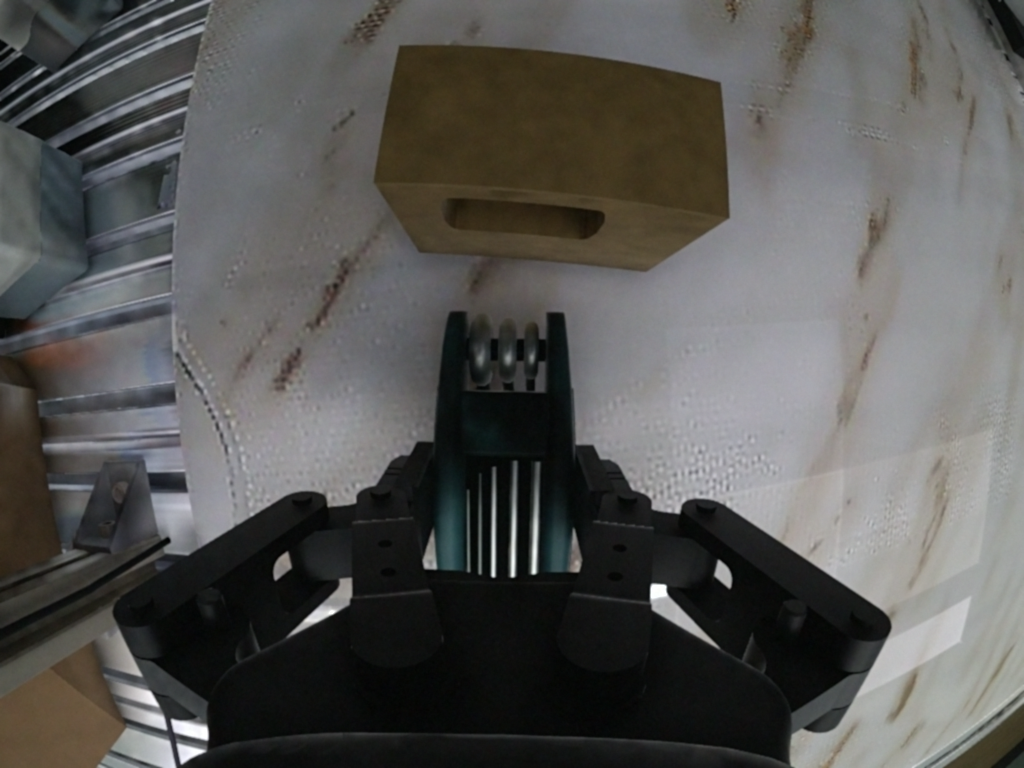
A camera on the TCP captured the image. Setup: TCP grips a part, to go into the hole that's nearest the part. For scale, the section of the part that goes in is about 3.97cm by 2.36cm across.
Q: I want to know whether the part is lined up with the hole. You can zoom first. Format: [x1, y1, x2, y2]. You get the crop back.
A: [220, 110, 760, 650]
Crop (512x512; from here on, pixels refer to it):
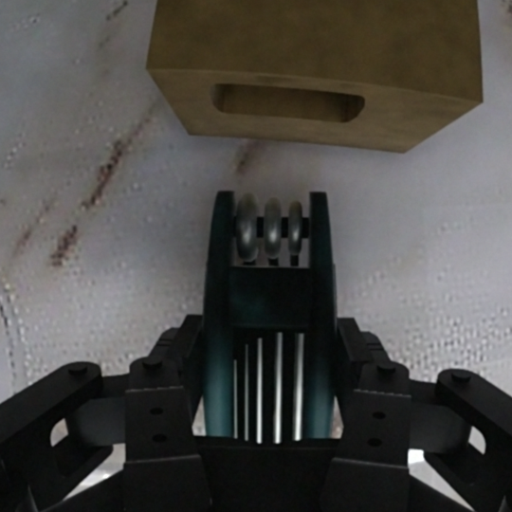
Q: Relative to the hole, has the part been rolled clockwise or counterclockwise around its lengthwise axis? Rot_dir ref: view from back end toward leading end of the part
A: counterclockwise
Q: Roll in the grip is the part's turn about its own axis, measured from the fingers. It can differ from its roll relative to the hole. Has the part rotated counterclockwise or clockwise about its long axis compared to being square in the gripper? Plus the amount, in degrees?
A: 2° counterclockwise
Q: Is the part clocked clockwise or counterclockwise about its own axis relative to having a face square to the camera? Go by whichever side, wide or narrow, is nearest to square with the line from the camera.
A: counterclockwise
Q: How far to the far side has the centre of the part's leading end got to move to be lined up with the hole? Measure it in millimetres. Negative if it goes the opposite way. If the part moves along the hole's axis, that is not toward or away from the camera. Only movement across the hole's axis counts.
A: -9.3
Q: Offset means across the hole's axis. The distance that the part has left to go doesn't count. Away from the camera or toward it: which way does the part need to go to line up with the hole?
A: toward
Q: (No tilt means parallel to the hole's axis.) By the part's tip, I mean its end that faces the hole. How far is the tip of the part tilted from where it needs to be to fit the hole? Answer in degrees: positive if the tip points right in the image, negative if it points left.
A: -3°
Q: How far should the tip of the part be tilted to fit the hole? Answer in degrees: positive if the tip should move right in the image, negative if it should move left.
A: +3°
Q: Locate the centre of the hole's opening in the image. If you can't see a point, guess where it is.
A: (286, 104)
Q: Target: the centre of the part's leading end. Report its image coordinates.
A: (271, 191)
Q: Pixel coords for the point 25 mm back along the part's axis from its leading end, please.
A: (270, 270)
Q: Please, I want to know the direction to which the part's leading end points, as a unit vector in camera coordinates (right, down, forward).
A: [0.02, -1.00, -0.03]
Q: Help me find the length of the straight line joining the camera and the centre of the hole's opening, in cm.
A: 14.1 cm
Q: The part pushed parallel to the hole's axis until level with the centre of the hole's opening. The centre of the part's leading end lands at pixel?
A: (278, 112)
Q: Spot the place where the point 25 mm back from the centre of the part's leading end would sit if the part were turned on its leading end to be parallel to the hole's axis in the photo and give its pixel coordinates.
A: (266, 270)
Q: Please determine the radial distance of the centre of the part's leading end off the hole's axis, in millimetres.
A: 9.6
